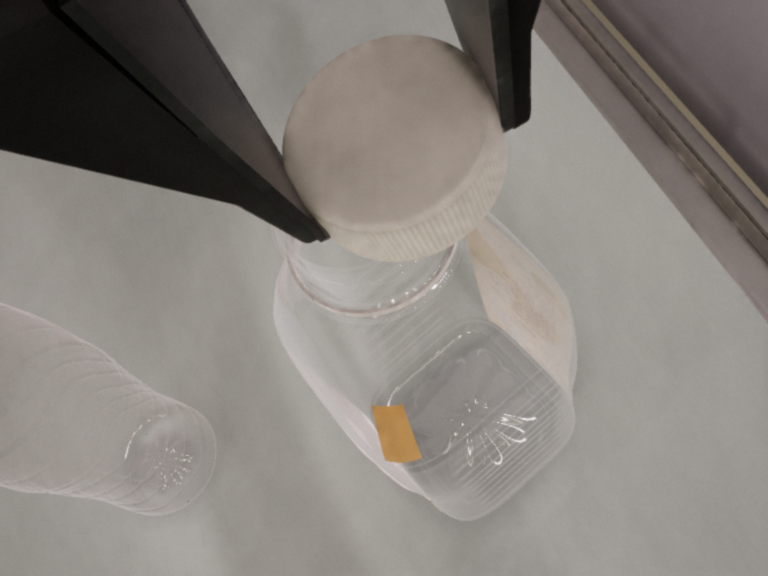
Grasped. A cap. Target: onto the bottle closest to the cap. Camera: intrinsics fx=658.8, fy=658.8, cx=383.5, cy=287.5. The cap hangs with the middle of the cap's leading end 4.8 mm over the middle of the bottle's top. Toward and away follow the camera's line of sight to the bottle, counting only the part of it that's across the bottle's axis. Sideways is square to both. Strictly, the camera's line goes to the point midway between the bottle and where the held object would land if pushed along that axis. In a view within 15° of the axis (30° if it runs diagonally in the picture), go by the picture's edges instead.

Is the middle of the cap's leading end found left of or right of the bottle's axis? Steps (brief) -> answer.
Leading end at (404, 166), bottle at (350, 196)
Gap along the axis ≈ 4.8 mm
Pushed straight on, it lands at (409, 178)
Its miss has a component of 61.0 px right
Scale that way ≈ 4.6 px/mm
Offset = 61.0 / 4.6 = 13.3 mm
Answer: right
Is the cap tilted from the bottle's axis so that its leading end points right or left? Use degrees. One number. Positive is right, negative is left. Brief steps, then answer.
Leading end at (404, 166)
10 mm back along its center line: (391, 141)
If it were straight, that would be at (393, 137)
The difference has a component of 4.0 px left
At about 5.12 px/mm, that's 4.0 / 5.12 = 0.8 mm
Its tail end leans asin(0.8 / 10) = 5° that way, so its leading end points right
Answer: 5
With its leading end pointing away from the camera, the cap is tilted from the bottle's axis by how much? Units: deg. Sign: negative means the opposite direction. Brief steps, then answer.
If it were straight, the cap would be seen about 37° from end-on
It's seen about 32° from end-on
Its tail end leans 37 - 32 = 5° towards the camera, so its leading end points away from the camera
Answer: 5
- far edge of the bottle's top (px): (324, 136)
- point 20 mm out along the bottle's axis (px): (320, 142)
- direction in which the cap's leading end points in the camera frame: [0.29, 0.30, 0.91]
